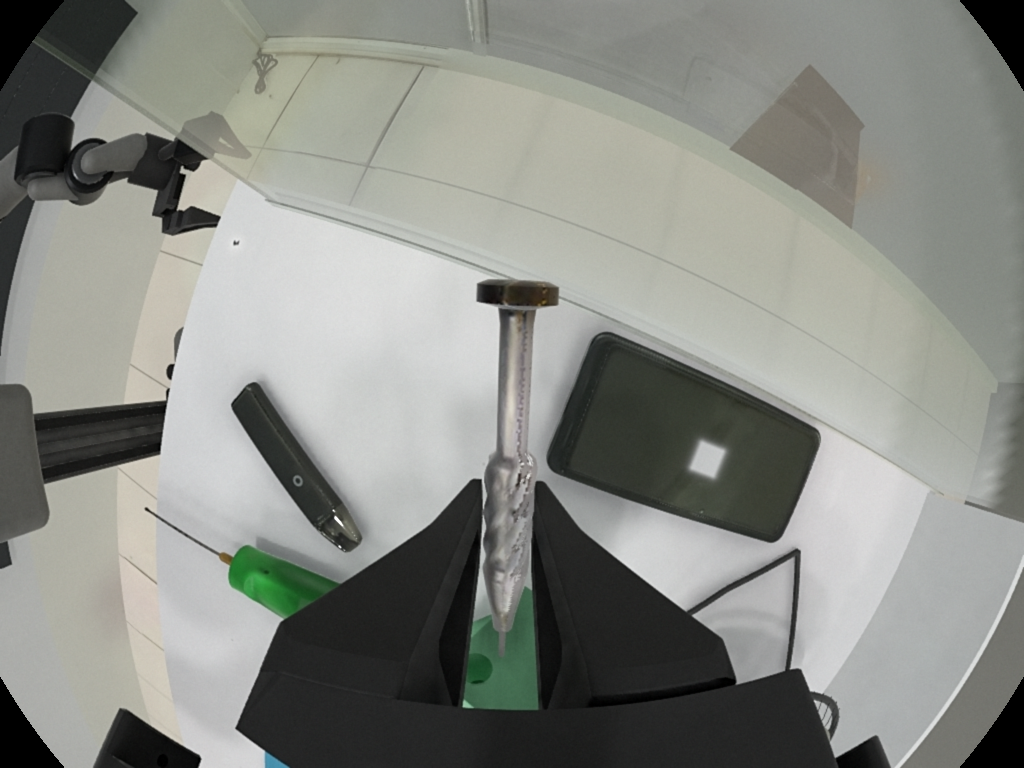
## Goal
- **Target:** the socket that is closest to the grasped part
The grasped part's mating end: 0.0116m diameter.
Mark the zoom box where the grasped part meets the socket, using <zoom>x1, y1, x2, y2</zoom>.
<zoom>440, 600, 590, 750</zoom>
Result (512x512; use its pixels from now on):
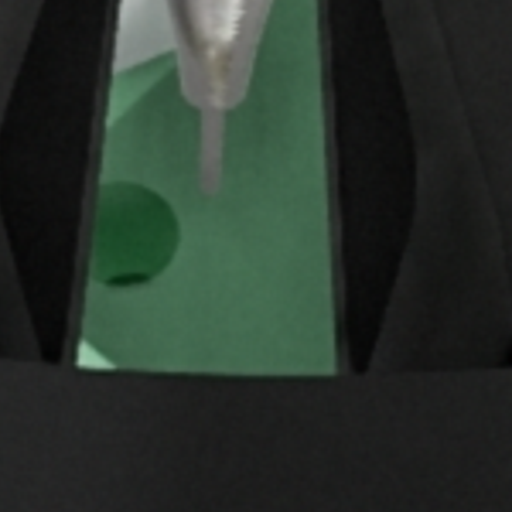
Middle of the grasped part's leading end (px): [209, 187]
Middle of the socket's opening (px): [120, 233]
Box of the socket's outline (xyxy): [60, 181, 179, 286]
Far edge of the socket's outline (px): [117, 181]
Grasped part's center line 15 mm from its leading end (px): [213, 105]
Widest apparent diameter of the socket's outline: 120 px
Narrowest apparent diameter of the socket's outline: 104 px
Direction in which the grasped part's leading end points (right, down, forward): [-0.04, 0.96, 0.28]
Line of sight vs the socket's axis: 19 degrees
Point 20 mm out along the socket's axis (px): [109, 171]
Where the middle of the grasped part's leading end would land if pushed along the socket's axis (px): [209, 190]
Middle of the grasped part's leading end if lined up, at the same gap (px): [119, 230]
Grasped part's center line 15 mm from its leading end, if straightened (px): [210, 138]
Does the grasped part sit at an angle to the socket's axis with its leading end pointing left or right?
Left
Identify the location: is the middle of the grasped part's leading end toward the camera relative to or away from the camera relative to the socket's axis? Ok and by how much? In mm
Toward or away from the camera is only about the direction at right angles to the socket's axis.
5 mm away
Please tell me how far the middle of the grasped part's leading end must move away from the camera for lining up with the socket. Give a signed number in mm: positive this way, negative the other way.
-5
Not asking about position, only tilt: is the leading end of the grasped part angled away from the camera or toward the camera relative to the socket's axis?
Toward
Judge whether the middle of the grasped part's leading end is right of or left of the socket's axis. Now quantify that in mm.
10 mm right
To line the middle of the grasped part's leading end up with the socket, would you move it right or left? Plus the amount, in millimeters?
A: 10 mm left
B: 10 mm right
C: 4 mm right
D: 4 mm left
A
